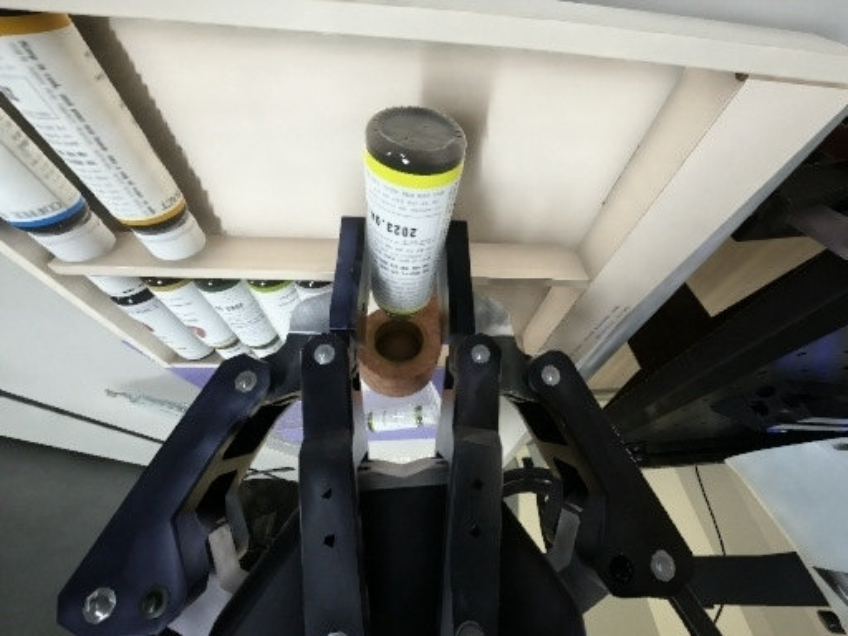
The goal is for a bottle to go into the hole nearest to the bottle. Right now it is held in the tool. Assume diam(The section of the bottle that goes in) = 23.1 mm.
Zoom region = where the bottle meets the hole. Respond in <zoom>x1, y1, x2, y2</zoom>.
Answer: <zoom>230, 10, 580, 360</zoom>
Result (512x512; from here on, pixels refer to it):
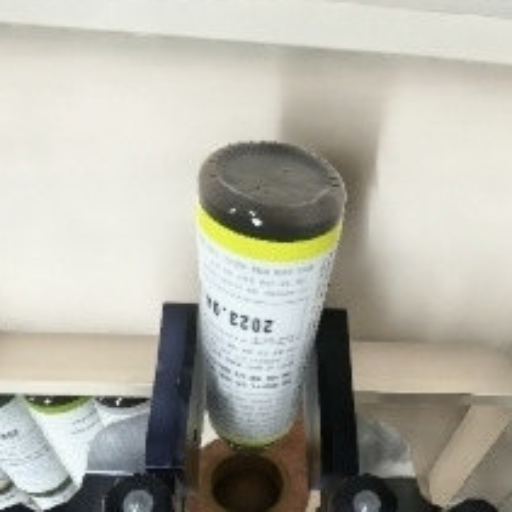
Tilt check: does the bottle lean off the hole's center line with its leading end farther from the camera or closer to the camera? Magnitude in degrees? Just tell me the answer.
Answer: farther, 4 degrees
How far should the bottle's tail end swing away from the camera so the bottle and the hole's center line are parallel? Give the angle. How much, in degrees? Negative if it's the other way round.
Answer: +4
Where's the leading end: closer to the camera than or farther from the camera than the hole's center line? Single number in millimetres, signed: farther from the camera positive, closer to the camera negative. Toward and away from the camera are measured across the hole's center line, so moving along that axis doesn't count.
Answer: -3.8
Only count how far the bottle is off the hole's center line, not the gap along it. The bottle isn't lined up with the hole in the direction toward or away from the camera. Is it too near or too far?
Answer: Too near
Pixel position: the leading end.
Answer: (249, 431)
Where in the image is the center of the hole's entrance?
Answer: (247, 482)
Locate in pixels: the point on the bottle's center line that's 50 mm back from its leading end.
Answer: (263, 283)
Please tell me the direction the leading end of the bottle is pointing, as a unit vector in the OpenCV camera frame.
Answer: [-0.12, 0.52, 0.84]
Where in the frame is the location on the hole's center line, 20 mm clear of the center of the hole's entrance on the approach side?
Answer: (249, 449)
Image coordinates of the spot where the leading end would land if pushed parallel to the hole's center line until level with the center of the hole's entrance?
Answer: (245, 491)
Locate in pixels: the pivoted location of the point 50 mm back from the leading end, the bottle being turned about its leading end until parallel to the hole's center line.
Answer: (260, 272)
